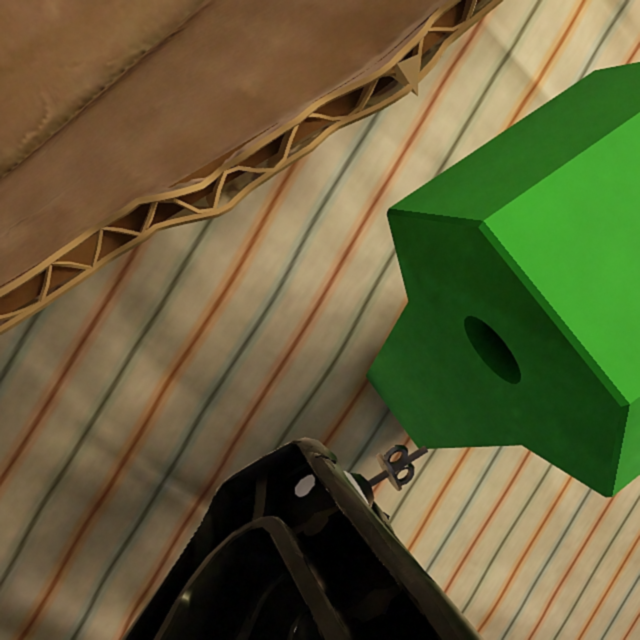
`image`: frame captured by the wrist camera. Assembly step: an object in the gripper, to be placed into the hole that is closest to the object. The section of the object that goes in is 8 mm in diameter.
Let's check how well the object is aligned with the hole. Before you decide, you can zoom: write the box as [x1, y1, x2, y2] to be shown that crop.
[320, 250, 580, 510]
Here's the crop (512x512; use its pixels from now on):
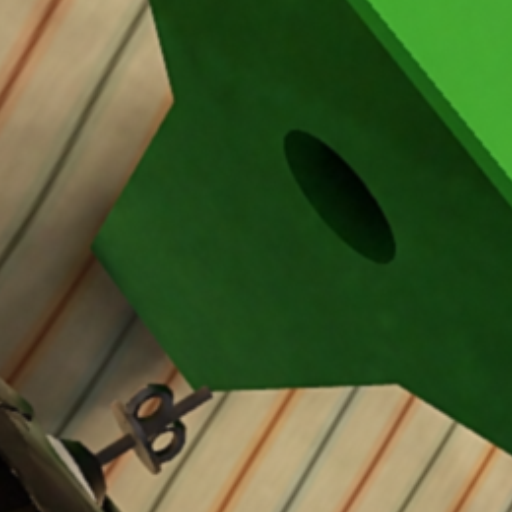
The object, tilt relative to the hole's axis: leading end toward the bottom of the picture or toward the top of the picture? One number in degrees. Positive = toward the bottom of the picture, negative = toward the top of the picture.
4.6
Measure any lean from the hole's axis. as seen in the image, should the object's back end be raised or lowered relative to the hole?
it should be lowered.
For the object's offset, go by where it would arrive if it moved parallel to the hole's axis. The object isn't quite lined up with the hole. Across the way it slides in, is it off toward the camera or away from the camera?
away
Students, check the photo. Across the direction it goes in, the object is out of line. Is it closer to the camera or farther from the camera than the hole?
Farther
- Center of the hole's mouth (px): (337, 197)
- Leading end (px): (211, 389)
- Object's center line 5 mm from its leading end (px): (140, 434)
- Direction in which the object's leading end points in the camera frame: [0.86, -0.49, 0.17]
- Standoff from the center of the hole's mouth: 10.8 mm
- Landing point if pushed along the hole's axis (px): (353, 283)
